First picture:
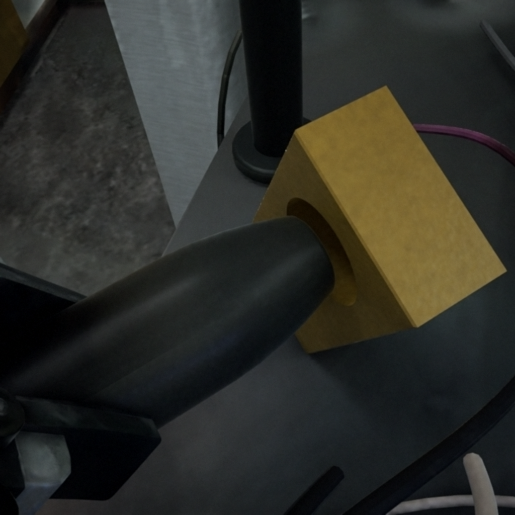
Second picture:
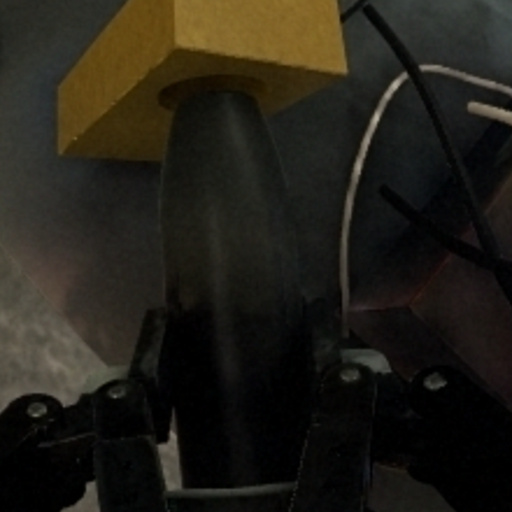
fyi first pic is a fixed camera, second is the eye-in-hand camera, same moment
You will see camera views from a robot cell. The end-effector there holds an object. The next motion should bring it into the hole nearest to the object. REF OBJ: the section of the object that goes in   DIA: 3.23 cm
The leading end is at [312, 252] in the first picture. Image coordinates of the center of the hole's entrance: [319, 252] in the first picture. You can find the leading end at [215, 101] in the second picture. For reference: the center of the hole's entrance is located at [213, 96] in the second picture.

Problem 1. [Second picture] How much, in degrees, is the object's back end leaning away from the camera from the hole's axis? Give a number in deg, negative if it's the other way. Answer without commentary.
1

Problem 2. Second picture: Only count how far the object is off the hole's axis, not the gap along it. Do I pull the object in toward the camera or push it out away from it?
Push it out away from the camera, 2.5 mm.

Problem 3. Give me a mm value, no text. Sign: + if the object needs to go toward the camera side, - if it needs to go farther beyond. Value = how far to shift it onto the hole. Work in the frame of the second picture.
-2.5

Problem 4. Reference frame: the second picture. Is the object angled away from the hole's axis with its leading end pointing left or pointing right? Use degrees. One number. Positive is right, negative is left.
-1

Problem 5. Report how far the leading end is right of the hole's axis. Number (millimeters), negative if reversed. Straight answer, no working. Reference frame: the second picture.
0.4
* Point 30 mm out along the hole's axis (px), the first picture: [230, 302]
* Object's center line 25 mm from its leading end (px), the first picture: [238, 295]
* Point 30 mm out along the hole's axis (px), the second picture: [221, 192]
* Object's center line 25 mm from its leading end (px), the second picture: [222, 182]
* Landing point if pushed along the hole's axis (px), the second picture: [215, 93]
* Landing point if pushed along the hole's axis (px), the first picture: [320, 247]

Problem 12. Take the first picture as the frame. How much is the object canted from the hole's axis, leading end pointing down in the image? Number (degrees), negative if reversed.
-1

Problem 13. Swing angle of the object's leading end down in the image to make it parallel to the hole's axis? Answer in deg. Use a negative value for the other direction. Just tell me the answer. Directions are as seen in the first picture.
1
